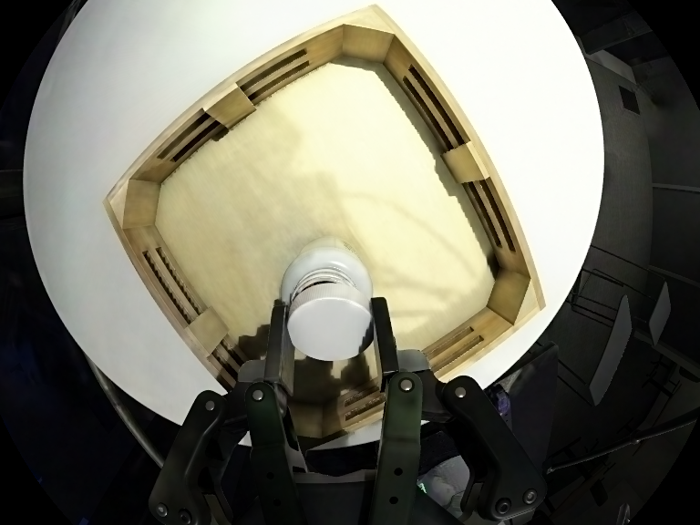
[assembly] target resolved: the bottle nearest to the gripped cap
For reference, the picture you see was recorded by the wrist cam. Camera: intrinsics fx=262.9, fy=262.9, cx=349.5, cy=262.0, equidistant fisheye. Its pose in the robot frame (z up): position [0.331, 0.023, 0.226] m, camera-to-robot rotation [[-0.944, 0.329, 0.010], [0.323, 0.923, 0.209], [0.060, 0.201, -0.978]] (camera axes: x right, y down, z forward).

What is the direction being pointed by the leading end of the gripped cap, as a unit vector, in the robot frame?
[-0.11, -0.29, -0.95]

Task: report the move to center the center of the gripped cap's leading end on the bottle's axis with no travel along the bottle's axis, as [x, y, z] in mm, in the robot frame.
[2.9, -1.2, 0.0]

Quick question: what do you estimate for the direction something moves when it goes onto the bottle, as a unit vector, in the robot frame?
[0.00, 0.00, -1.00]

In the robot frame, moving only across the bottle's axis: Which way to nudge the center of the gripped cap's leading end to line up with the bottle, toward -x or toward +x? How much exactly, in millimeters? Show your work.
Move to the right ≈ -3.1 mm, along [-0.92, 0.39, 0.00]
Move away from the viewer ≈ 0.0 mm, along [0.39, 0.92, 0.00]
x: -3.1 × -0.92 + 0.0 × 0.39 = 2.9 mm
Answer: +x, 2.9 mm

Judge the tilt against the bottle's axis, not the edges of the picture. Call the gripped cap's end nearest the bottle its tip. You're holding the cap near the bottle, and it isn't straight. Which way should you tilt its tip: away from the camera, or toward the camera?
away

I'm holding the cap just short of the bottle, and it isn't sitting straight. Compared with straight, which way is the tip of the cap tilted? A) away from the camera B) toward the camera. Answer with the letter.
B

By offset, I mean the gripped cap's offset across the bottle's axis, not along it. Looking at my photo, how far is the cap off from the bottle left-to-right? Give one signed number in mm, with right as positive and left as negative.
+3.1 mm

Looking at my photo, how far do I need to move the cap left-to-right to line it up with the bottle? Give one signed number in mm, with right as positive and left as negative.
-3.1 mm
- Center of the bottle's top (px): (325, 310)
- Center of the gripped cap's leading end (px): (331, 317)
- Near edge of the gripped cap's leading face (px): (333, 282)
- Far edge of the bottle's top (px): (324, 341)
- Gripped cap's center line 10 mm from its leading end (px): (331, 332)
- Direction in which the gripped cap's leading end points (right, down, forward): [-0.05, -0.50, 0.87]
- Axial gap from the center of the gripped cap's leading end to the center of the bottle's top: 8.0 mm
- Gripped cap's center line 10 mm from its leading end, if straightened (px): (331, 326)
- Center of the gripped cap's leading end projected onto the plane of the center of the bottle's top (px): (331, 311)
